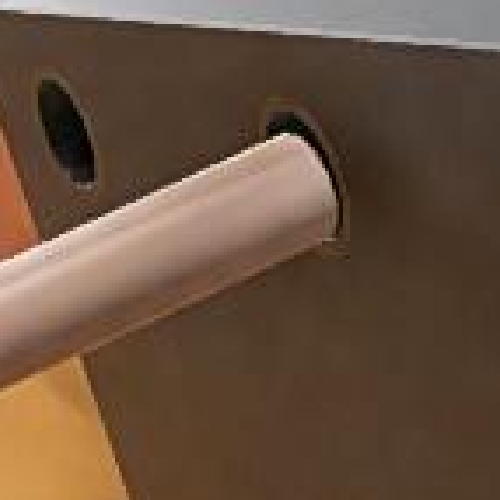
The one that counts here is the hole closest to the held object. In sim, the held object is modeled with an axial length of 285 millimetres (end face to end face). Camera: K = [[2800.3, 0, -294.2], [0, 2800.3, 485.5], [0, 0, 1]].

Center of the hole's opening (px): (303, 176)
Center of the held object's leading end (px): (312, 183)
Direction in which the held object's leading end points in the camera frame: [0.91, -0.40, 0.15]

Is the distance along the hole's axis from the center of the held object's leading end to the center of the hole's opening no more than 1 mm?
No
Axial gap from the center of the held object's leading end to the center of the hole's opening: 3.9 mm
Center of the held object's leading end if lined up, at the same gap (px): (264, 194)
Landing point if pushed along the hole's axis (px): (353, 164)

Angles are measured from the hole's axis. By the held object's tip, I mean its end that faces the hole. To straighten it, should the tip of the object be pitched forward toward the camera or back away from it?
The tip should be pitched back away from the camera.

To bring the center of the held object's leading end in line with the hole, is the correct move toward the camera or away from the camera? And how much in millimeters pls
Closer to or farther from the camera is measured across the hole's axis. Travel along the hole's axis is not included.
Away, 9.1 mm

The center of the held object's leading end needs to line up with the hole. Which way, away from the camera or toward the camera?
Away

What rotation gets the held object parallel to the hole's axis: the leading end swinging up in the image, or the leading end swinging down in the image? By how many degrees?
Up, 1.3°
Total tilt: 3.1°
